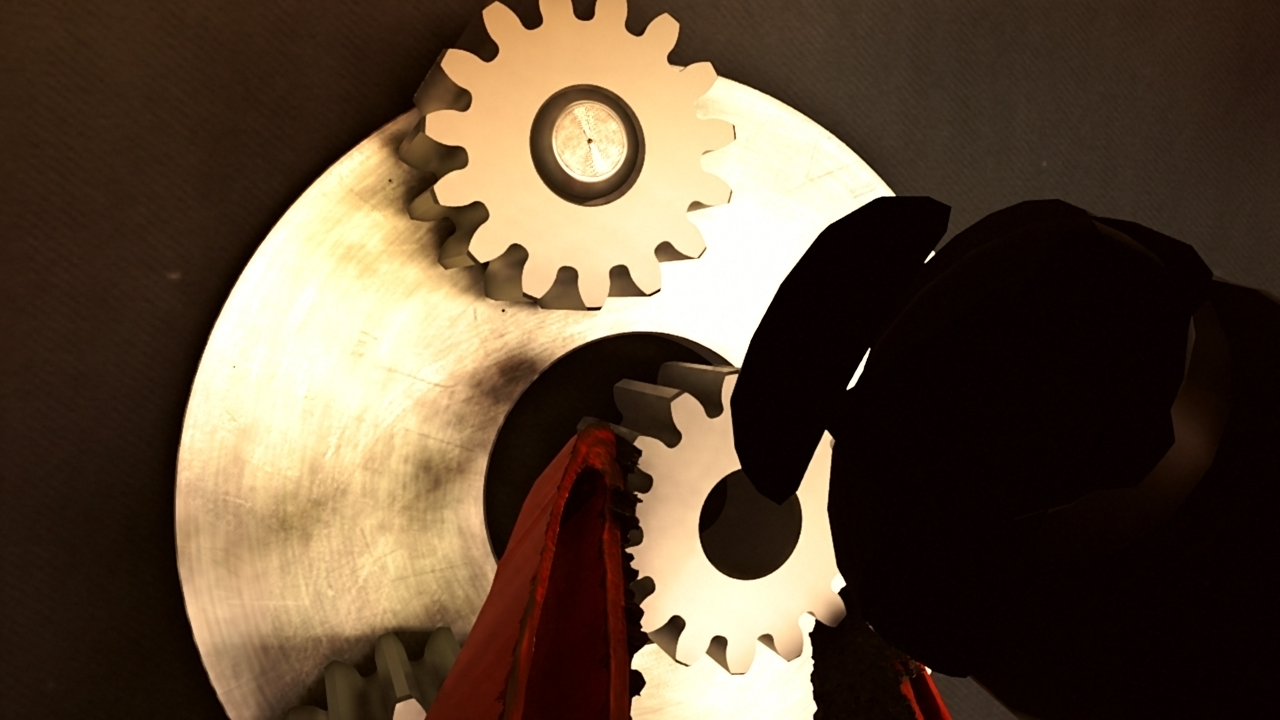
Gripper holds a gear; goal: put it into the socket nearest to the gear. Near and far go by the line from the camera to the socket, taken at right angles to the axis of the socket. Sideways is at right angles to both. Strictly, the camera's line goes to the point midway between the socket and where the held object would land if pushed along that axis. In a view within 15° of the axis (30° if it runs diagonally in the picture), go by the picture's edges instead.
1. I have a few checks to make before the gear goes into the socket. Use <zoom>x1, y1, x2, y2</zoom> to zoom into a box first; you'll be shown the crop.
<zoom>280, 90, 910, 720</zoom>
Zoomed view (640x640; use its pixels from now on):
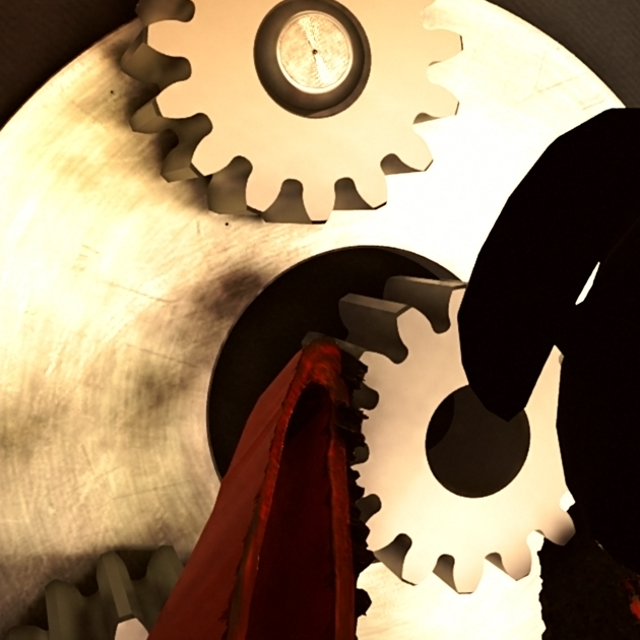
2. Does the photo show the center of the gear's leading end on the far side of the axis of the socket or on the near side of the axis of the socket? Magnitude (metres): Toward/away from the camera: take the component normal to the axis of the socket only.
far side, 0.0059 m
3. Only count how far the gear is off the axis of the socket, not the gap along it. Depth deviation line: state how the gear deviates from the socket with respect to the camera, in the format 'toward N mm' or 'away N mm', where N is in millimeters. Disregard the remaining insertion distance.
away 5.9 mm
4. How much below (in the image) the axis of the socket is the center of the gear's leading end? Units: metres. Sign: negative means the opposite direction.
-0.0028
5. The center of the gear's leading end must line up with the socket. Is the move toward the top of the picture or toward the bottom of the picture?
down
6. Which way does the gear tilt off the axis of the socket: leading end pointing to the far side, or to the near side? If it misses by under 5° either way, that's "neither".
neither
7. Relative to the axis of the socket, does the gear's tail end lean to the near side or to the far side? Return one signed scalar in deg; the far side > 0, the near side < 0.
-1
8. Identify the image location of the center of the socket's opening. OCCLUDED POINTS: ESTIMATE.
(367, 406)
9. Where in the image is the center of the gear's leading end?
(409, 408)
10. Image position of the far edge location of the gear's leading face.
(514, 461)
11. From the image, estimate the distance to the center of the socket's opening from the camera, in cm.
15.8 cm
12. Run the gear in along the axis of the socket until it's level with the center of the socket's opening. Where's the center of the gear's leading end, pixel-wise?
(405, 405)
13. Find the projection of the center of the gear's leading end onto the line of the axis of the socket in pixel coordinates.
(371, 408)
